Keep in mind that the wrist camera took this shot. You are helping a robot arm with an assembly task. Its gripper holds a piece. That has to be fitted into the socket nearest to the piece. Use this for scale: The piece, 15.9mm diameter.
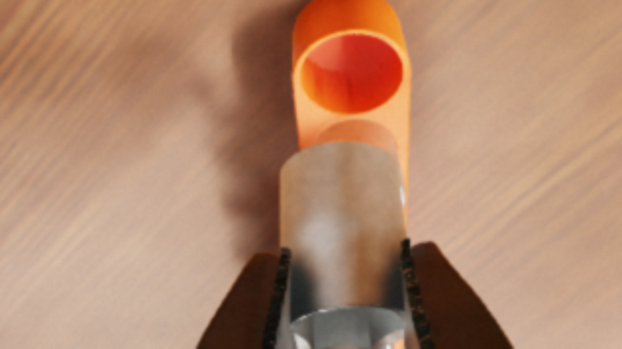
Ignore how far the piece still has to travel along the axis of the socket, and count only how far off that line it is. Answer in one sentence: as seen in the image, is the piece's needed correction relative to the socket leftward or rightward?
Its needed correction is rightward.
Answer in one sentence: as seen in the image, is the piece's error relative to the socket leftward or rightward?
Its error is leftward.
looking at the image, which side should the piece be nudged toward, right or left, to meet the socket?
right
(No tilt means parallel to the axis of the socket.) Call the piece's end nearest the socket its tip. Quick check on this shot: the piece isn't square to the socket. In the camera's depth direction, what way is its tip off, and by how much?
Toward the camera, 14°
